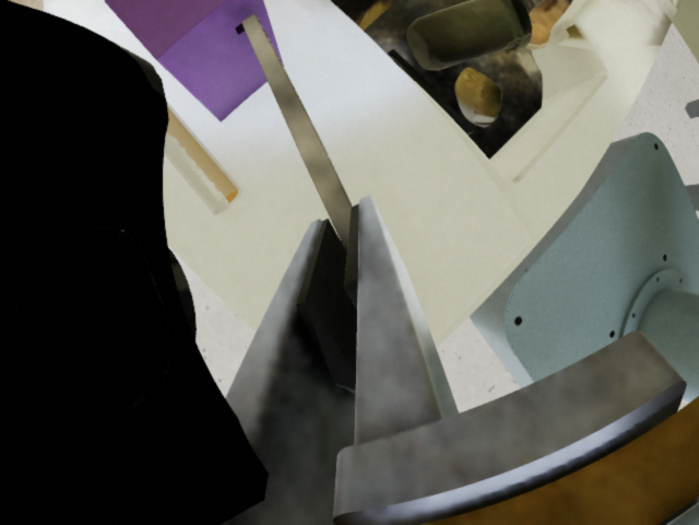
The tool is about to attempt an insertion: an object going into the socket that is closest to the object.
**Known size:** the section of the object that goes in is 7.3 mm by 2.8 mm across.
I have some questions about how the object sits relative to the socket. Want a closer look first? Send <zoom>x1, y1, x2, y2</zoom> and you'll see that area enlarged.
<zoom>200, 0, 340, 140</zoom>
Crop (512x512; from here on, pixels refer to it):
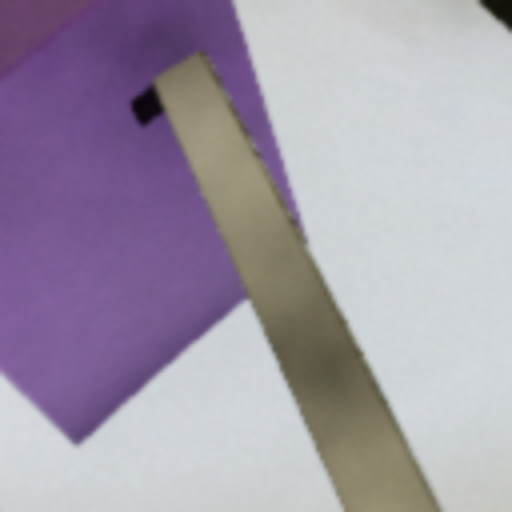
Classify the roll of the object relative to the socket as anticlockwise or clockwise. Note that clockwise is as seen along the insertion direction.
anticlockwise
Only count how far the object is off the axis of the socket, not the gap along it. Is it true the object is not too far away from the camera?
Yes
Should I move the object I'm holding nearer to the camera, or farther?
I should move it farther.
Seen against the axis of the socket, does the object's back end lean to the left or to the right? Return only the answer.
left
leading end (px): [180, 69]
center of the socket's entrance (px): [170, 88]
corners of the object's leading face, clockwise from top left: [149, 79], [200, 48], [211, 60], [160, 90]
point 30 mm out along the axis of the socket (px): [341, 241]
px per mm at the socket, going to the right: 9.0
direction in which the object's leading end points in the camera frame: [-0.42, -0.90, -0.11]
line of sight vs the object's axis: 52 degrees
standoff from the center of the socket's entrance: 5.8 mm
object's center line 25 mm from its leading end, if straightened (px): [332, 203]
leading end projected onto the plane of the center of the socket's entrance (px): [148, 43]
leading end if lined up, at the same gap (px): [201, 115]
